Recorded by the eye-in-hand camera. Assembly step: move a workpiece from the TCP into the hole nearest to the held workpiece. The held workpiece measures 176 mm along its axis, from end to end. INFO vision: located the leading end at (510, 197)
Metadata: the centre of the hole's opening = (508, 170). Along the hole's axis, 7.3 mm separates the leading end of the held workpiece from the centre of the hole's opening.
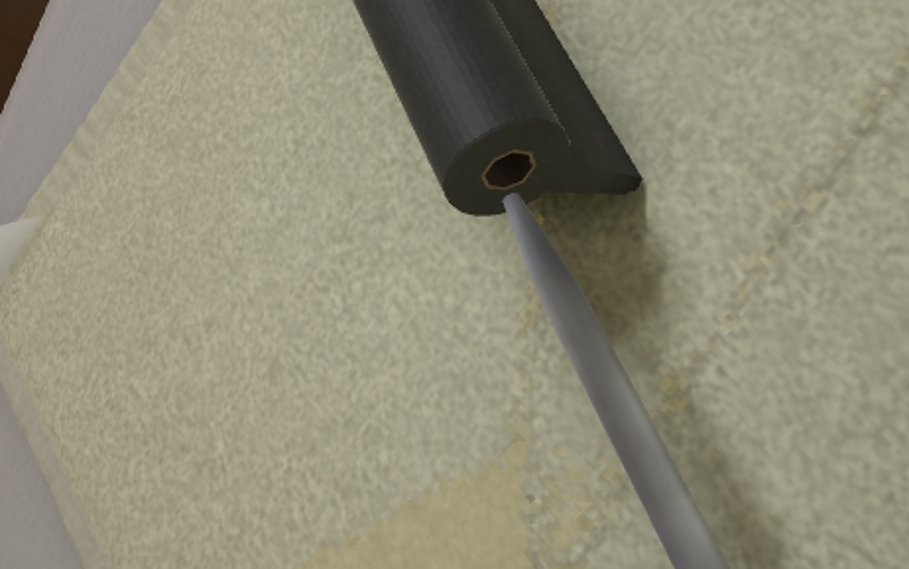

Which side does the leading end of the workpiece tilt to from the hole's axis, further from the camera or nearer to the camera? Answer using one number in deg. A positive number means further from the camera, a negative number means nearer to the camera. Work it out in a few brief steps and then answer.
If it were straight, the workpiece would be seen about 55° from end-on
It's seen about 55° from end-on
Its back end leans 55 - 55 = 0°
Answer: 0
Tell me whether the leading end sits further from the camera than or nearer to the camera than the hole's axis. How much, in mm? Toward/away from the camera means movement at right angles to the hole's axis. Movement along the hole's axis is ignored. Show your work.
Leading end at (510, 197), hole at (508, 170)
Gap along the axis ≈ 7.3 mm
Pushed straight in, it lands at (492, 162)
Its miss has a component of 15.1 px nearer to the camera
Scale that way ≈ 3.86 px/mm
Offset = 15.1 / 3.86 = 3.9 mm
Answer: 3.9 mm nearer
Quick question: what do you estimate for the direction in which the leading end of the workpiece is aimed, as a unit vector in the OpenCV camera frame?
[-0.37, -0.75, 0.55]
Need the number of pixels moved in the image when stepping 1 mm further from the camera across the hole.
3.8
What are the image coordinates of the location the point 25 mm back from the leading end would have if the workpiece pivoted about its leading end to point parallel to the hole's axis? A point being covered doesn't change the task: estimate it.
(577, 328)
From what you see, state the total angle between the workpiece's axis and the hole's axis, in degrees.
1
